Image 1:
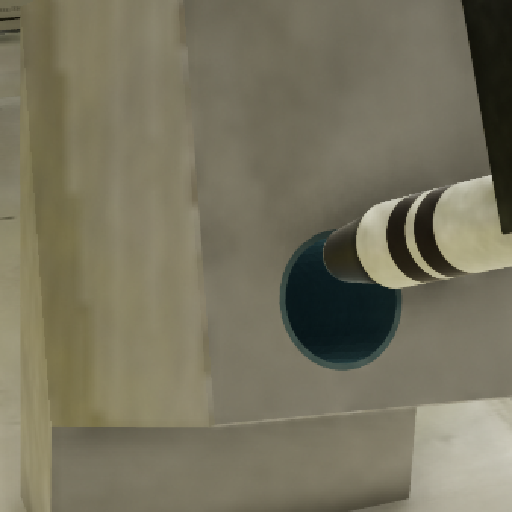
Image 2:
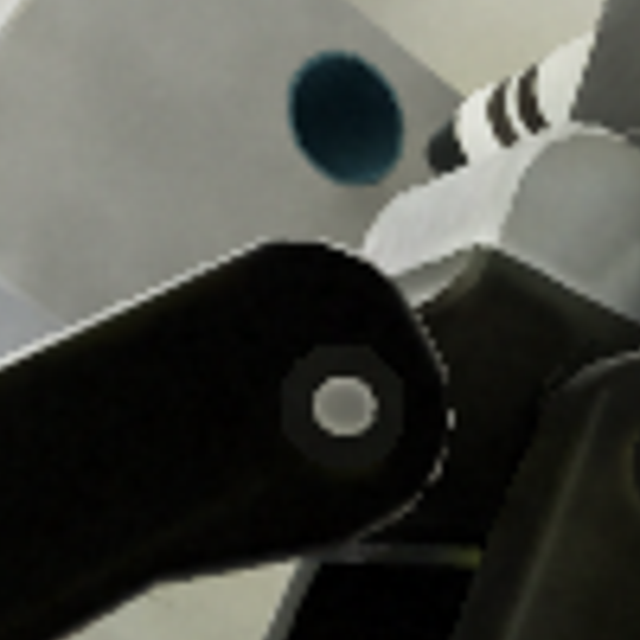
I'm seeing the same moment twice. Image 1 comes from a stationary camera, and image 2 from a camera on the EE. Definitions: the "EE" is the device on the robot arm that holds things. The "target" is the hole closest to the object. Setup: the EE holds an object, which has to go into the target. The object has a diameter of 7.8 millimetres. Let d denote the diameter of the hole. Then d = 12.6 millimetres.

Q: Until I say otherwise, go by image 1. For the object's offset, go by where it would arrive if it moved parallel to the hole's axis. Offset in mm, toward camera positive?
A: 5.7 mm

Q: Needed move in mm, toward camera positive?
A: -5.7 mm

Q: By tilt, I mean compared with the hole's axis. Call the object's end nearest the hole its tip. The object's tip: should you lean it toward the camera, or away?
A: away

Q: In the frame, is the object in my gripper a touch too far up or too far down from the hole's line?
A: up

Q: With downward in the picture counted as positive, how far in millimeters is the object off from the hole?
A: -4.1 mm

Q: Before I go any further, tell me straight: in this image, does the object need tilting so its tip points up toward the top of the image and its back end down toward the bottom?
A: Yes
